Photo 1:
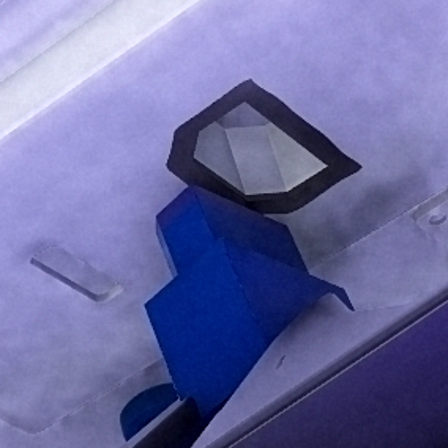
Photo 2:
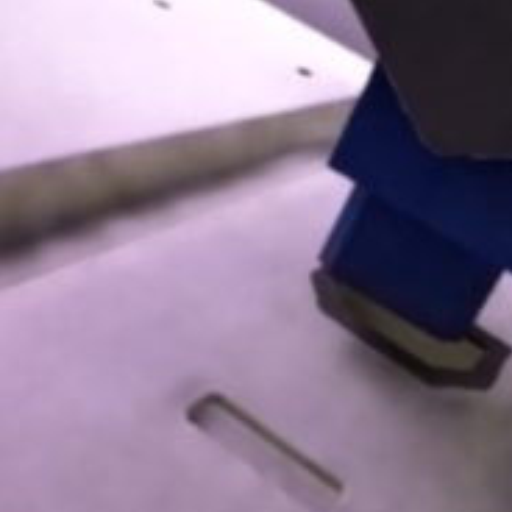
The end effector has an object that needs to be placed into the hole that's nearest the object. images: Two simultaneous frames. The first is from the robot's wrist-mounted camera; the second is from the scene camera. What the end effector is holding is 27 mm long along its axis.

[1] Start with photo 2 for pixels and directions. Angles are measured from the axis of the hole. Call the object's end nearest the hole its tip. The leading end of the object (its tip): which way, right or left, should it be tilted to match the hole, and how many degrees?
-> Right, 3°
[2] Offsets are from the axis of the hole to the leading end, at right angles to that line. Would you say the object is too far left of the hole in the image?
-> Yes
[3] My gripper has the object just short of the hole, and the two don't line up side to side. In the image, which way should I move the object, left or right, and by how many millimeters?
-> Right, 2.5 mm
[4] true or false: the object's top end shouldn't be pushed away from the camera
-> true
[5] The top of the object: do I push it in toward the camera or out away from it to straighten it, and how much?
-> In toward the camera, 4 degrees
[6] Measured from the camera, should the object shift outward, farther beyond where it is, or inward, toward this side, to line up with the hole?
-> Outward
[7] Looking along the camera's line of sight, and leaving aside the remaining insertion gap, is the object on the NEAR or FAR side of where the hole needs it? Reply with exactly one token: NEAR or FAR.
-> NEAR
